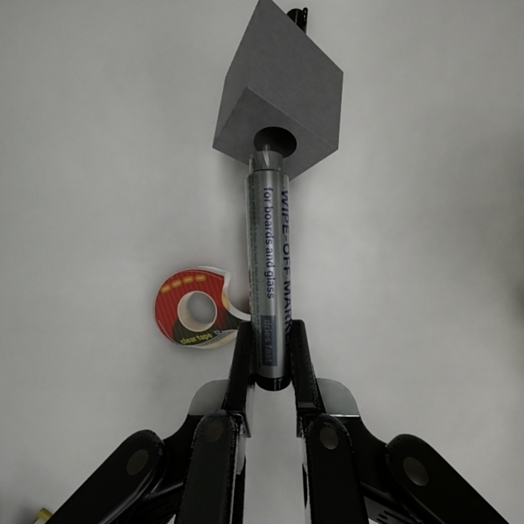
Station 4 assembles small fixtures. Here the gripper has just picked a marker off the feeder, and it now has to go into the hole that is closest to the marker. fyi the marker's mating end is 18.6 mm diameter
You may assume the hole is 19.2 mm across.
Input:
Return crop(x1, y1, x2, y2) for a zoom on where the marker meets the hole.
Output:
crop(170, 40, 430, 300)
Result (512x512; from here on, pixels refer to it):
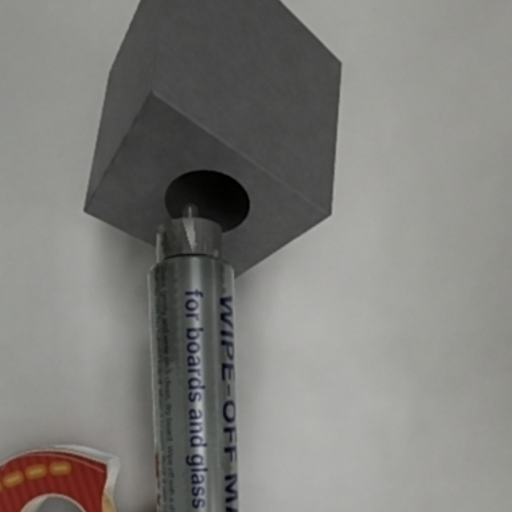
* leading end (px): [188, 204]
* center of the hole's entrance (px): [206, 205]
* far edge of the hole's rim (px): [202, 233]
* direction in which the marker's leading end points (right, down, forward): [-0.04, -1.00, -0.07]
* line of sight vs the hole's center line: 50°
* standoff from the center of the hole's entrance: 0.0031 m
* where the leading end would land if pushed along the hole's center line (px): [190, 191]
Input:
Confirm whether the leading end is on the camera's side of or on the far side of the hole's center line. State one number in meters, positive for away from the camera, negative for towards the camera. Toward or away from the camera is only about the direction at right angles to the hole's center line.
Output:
-0.0032
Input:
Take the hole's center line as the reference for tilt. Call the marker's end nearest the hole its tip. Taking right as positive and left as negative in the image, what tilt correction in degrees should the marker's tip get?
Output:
10°
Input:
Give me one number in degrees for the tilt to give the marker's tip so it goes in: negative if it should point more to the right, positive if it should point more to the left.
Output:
-10°
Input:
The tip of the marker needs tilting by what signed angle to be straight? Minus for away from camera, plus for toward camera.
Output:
-13°
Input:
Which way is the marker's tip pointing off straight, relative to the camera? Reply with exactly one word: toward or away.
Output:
toward
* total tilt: 16°
